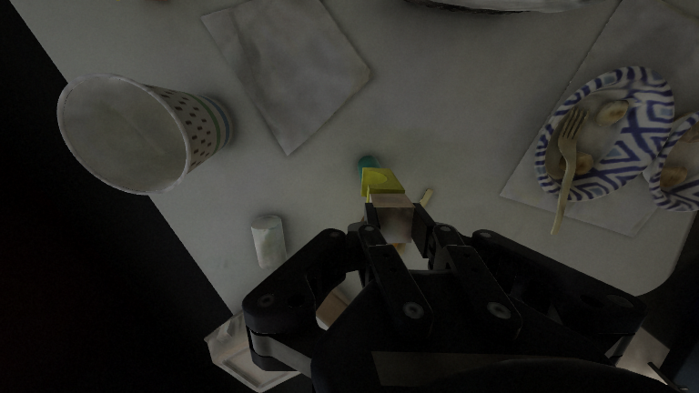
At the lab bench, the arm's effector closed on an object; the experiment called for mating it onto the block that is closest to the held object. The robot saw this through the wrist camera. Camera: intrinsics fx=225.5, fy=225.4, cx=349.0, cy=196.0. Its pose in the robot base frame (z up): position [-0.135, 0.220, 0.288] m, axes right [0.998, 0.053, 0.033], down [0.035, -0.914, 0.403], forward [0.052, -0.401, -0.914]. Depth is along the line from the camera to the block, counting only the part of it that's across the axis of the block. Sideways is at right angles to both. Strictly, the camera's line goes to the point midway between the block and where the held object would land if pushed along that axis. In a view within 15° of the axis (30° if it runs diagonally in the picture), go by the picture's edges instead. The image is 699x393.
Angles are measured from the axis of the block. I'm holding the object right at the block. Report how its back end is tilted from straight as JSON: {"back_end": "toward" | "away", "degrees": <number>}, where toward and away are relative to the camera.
{"back_end": "toward", "degrees": 4}

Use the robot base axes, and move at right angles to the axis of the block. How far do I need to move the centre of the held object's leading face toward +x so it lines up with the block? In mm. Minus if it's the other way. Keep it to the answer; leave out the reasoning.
-0.3

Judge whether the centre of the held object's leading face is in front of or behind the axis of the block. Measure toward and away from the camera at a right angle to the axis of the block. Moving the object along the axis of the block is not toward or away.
Behind

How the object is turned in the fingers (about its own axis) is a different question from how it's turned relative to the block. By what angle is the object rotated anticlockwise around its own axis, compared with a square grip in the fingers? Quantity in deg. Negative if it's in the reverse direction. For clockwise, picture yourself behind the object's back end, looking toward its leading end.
0

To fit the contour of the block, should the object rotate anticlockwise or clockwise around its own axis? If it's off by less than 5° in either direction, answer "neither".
neither

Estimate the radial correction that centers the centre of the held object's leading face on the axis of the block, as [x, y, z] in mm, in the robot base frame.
[-0.3, 1.6, 0.0]

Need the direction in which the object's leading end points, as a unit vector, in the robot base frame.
[0.02, -0.08, -1.00]

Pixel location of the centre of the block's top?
(385, 205)

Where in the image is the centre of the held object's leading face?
(386, 209)

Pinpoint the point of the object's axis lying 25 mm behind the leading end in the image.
(392, 223)

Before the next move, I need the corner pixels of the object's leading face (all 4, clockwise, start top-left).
(369, 193), (405, 193), (402, 225), (368, 225)

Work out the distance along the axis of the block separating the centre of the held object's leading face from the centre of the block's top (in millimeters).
4.6 mm

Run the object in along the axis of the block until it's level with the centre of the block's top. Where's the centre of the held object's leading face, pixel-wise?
(385, 207)
